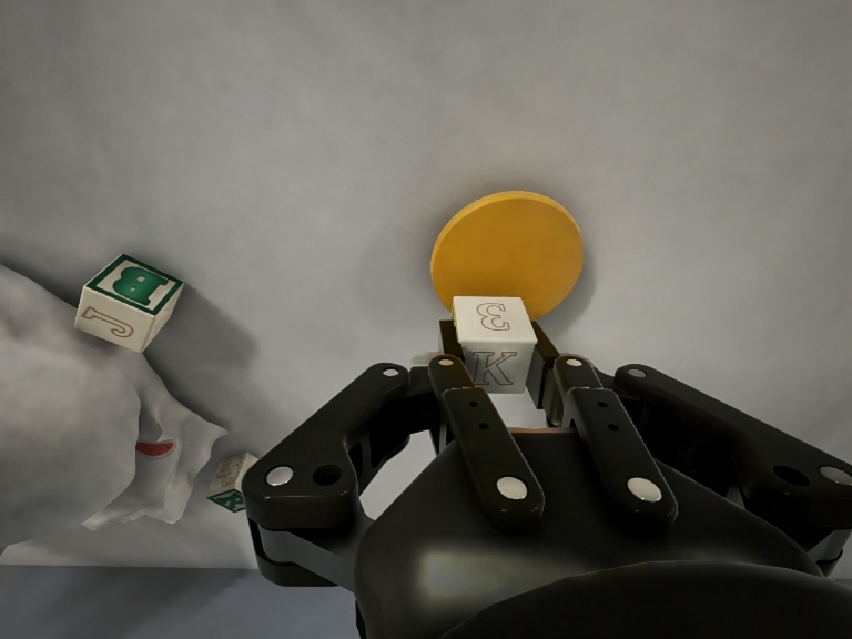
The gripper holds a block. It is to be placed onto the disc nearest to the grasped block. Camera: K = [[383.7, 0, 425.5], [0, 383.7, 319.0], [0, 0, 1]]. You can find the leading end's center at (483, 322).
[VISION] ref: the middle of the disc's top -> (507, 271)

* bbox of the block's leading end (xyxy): [448, 295, 521, 347]
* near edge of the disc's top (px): (490, 201)
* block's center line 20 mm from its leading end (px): (489, 351)
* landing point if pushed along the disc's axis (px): (478, 299)
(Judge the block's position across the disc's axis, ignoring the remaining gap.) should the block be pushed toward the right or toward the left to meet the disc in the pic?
toward the right
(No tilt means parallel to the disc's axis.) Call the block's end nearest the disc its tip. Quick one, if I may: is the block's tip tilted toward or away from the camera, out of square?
Away
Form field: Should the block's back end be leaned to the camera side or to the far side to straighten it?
The back end should be leaned 2° to the far side.
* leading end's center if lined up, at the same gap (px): (515, 293)
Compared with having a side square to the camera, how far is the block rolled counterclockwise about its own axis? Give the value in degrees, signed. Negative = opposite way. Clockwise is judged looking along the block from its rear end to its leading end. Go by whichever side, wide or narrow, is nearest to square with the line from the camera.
-17
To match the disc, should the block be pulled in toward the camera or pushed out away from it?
Pulled in
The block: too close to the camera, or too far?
Too far
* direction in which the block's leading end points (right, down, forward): [-0.02, -0.60, 0.80]
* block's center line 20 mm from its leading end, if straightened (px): (489, 353)
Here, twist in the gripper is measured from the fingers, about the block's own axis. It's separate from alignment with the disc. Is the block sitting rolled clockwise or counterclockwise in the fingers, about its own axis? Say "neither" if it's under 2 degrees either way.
neither
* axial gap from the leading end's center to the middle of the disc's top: 18.2 mm
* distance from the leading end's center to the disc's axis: 20.4 mm
